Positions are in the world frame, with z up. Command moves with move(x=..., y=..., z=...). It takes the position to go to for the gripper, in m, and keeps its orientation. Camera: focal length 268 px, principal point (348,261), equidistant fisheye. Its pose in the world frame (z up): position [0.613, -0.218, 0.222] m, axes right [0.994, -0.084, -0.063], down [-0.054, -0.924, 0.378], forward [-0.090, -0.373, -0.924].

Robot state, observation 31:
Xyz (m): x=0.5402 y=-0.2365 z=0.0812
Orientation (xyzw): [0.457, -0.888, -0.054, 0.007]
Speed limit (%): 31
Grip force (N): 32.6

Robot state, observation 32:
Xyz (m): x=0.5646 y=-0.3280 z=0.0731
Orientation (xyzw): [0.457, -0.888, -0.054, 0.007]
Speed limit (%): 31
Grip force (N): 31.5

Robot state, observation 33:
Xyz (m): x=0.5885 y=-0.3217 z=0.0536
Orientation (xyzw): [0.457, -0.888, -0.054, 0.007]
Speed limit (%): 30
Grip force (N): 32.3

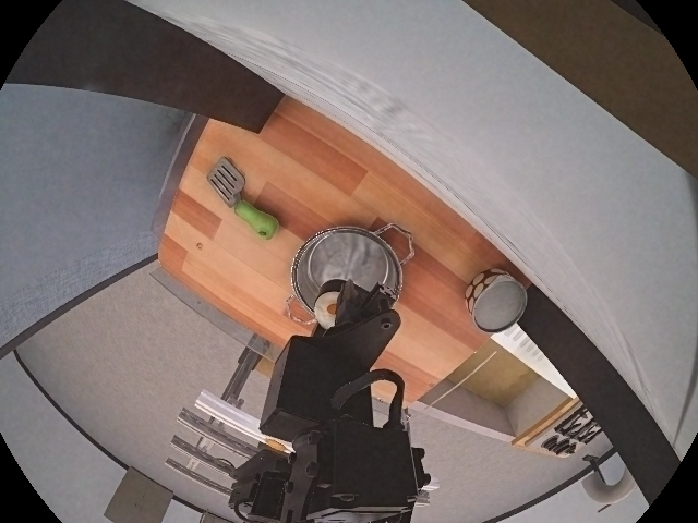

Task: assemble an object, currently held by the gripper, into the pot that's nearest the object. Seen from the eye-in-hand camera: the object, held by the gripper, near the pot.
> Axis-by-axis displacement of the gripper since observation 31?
x=0.0483 y=-0.0852 z=-0.0276
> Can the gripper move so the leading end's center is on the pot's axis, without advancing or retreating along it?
move(x=0.5892, y=-0.3217, z=0.0536)
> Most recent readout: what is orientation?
[0.457, -0.888, -0.054, 0.007]
